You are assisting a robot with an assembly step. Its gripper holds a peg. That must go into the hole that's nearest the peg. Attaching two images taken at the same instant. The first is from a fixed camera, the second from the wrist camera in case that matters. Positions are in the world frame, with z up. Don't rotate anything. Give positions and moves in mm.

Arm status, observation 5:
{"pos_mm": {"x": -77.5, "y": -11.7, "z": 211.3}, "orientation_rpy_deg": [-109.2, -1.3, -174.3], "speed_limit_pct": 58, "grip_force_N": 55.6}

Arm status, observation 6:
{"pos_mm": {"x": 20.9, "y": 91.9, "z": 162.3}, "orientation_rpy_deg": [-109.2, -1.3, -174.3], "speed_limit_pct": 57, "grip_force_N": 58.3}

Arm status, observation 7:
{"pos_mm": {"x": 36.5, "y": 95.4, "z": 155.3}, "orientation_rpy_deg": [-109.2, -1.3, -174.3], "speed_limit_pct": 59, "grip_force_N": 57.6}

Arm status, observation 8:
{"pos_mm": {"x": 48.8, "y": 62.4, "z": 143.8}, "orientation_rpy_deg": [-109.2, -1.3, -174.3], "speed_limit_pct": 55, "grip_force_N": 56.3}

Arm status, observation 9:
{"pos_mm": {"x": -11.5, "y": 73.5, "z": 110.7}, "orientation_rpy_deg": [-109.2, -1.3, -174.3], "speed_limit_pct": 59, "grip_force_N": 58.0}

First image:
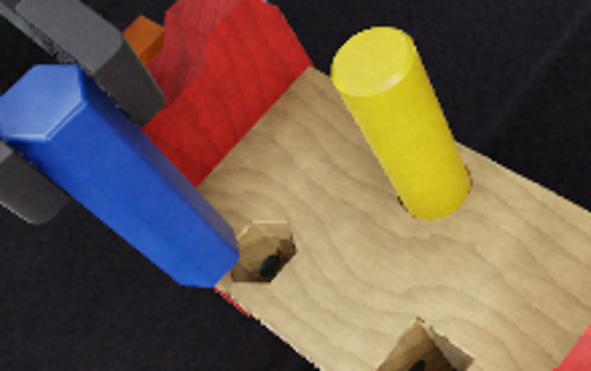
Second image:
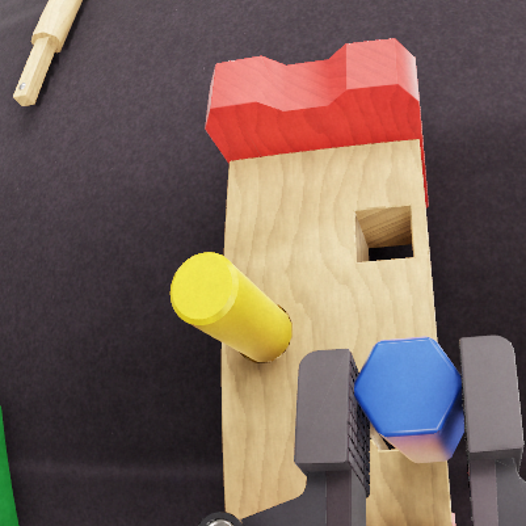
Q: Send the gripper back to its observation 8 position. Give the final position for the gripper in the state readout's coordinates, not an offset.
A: {"x": 48.8, "y": 62.4, "z": 143.8}

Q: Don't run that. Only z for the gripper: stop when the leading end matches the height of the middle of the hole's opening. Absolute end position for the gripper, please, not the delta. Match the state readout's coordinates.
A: {"x": -11.5, "y": 73.5, "z": 103.7}
